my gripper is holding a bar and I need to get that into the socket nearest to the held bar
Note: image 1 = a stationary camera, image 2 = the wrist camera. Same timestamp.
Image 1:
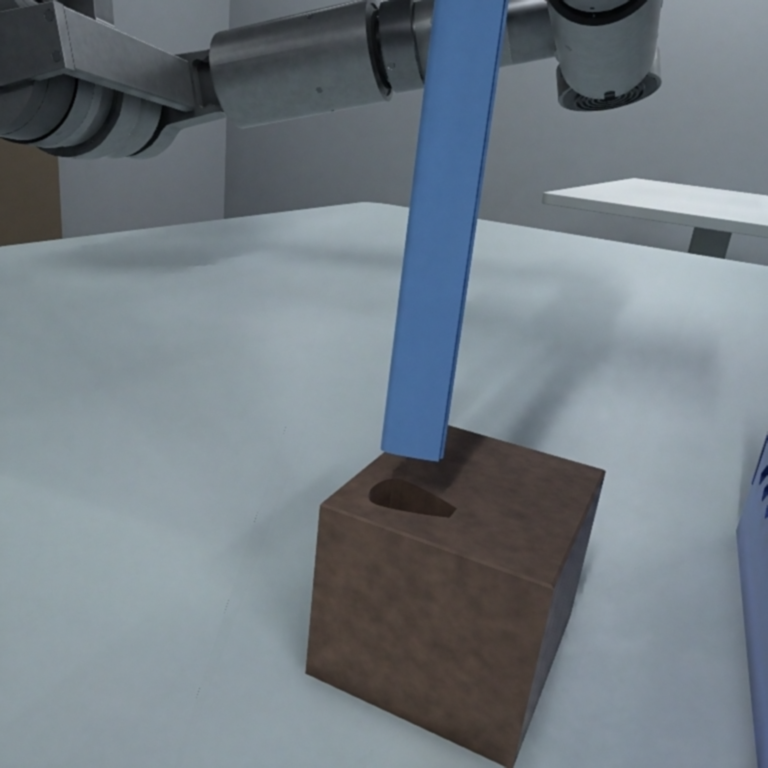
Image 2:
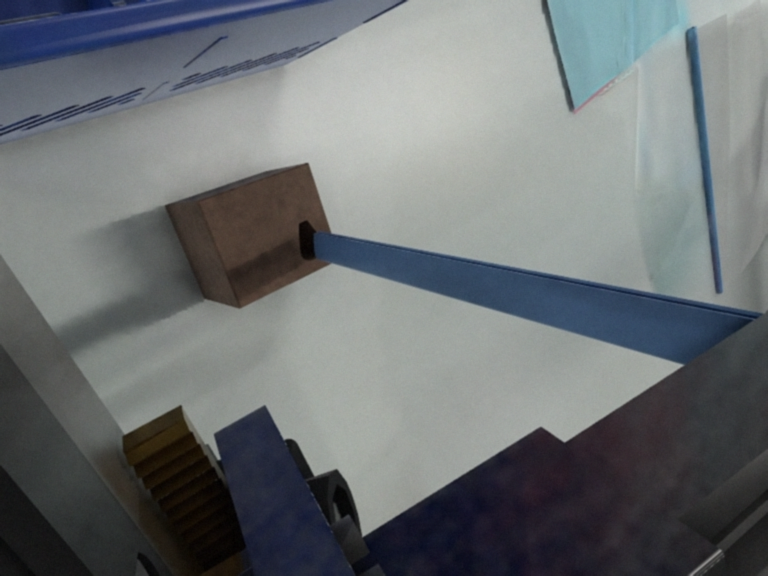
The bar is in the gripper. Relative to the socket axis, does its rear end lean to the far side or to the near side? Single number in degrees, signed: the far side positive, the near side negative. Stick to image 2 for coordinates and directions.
-5
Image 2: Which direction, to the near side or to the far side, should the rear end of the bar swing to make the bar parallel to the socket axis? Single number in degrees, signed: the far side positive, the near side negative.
+5
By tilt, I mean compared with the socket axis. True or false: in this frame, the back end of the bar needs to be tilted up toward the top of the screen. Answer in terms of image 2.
True
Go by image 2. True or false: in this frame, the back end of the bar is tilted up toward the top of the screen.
False
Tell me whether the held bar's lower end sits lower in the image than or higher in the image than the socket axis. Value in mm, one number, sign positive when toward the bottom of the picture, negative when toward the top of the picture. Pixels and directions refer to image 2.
+2.2
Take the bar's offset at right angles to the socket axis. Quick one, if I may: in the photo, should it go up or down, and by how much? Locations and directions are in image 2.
Up, 2.2 mm
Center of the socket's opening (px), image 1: x=412, y=499
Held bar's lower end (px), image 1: x=411, y=452
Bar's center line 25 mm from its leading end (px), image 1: x=427, y=330
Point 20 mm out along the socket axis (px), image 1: x=424, y=409
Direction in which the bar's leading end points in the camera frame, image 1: [-0.12, 0.97, 0.23]
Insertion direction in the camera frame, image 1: [-0.11, 0.93, 0.35]
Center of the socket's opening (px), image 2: x=309, y=240
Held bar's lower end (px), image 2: x=320, y=245
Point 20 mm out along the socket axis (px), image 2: x=333, y=241
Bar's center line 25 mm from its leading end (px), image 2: x=348, y=252
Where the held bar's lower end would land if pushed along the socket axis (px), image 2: x=309, y=245
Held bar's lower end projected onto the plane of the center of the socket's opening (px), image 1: x=405, y=494
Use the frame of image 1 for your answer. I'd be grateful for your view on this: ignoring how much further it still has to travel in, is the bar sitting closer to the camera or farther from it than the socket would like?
farther
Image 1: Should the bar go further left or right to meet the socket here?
right
